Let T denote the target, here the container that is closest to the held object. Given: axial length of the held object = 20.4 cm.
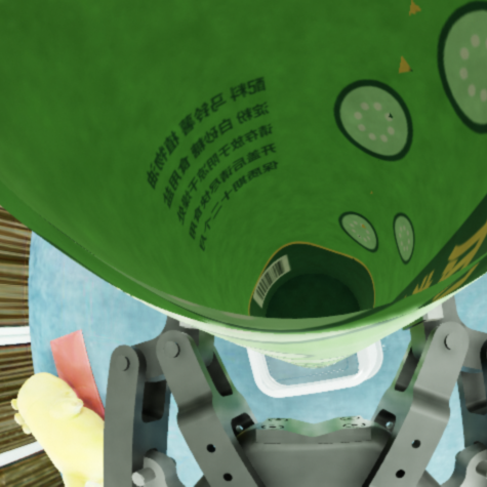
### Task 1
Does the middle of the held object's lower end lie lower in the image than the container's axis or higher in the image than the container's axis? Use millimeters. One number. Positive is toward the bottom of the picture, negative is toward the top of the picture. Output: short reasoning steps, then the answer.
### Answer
Leading end at (313, 319), container at (295, 319)
Gap along the axis ≈ 17.0 mm
Pushed straight on, it lands at (317, 316)
Its miss has a component of 3.3 px toward the top of the picture
Scale that way ≈ 1.35 px/mm
Offset = 3.3 / 1.35 = 2.4 mm
=> -2.4
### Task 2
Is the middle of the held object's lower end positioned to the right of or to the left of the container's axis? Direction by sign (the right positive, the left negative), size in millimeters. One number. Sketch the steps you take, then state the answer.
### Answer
Leading end at (313, 319), container at (295, 319)
Gap along the axis ≈ 17.0 mm
Pushed straight on, it lands at (317, 316)
Its miss has a component of 21.2 px to the right
Scale that way ≈ 1.36 px/mm
Offset = 21.2 / 1.36 = 15.6 mm
=> 15.6
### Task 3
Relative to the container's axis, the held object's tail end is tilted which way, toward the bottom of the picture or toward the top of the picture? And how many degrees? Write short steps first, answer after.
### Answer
Leading end at (313, 319)
50 mm back along its center line: (312, 302)
If it were straight, that would be at (298, 332)
The difference has a component of 29.7 px toward the top of the picture
At about 1.98 px/mm, that's 29.7 / 1.98 = 15.0 mm
Its tail end leans asin(15.0 / 50) = 17° that way, so its leading end points toward the bottom of the picture
=> 17 degrees up
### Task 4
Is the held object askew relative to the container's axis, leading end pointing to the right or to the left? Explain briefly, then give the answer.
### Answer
Leading end at (313, 319)
50 mm back along its center line: (312, 302)
If it were straight, that would be at (298, 332)
The difference has a component of 13.0 px to the right
At about 1.99 px/mm, that's 13.0 / 1.99 = 6.5 mm
Its tail end leans asin(6.5 / 50) = 7° that way, so its leading end points to the left
=> left
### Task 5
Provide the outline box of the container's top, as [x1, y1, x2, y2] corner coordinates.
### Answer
[229, 231, 368, 397]
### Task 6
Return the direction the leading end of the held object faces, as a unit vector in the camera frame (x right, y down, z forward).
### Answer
[0.05, 0.44, 0.90]
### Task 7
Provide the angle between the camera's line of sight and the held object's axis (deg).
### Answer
10
